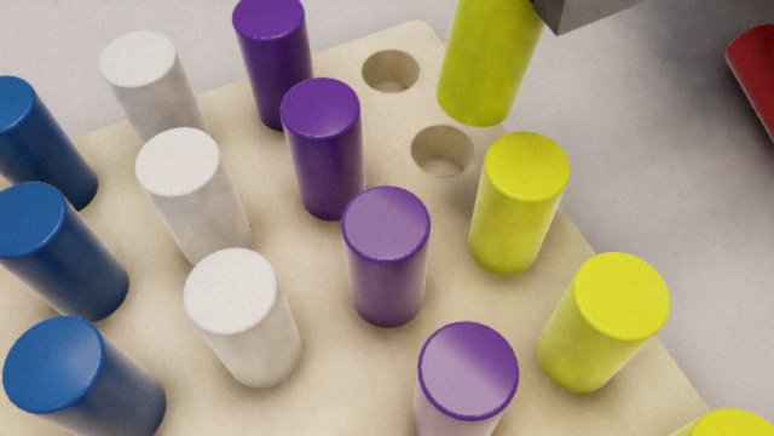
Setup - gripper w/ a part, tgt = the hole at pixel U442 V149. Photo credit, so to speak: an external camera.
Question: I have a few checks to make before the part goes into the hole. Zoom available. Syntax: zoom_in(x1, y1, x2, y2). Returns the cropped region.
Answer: zoom_in(240, 0, 620, 380)
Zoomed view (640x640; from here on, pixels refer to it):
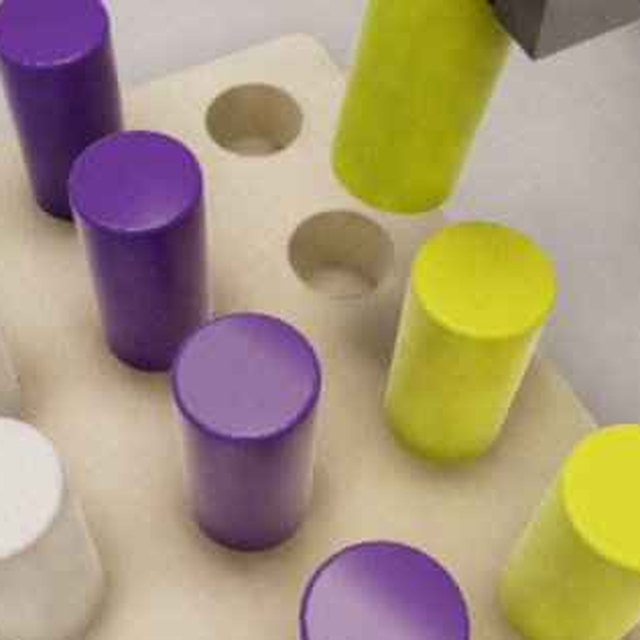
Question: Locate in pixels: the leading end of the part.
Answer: (394, 166)
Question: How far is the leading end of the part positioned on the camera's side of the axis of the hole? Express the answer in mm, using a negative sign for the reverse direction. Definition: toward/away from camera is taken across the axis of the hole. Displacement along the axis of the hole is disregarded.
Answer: 8.0
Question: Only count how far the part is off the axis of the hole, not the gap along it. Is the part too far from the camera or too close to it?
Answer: Too close to the camera, by 8.0 mm.
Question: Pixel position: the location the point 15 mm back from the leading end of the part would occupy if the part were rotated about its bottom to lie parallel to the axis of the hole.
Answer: (411, 62)
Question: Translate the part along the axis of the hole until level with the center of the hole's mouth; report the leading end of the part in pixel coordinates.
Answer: (372, 305)
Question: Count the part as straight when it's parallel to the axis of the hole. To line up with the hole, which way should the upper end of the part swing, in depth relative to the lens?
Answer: Toward the lens
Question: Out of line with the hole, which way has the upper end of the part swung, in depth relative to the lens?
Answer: Away from the lens
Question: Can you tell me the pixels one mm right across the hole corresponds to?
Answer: 7.5
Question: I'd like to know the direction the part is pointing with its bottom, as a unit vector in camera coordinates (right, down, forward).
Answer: [-0.11, 0.55, 0.83]
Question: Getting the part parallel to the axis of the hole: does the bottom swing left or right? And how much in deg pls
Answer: 6.1 degrees right
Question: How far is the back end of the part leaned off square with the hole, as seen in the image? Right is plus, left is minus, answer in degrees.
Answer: 6.1°
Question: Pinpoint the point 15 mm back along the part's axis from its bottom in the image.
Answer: (428, 56)
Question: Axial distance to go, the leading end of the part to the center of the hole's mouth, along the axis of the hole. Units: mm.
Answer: 27.4 mm
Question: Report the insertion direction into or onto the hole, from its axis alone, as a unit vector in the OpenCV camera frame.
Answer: [0.01, 0.50, 0.87]
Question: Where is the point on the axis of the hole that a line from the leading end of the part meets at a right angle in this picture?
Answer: (356, 106)
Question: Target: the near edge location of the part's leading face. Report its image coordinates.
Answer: (389, 215)
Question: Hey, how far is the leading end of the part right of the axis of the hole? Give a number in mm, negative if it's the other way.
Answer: 5.0
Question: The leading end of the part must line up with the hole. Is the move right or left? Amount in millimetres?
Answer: 5.0 mm left
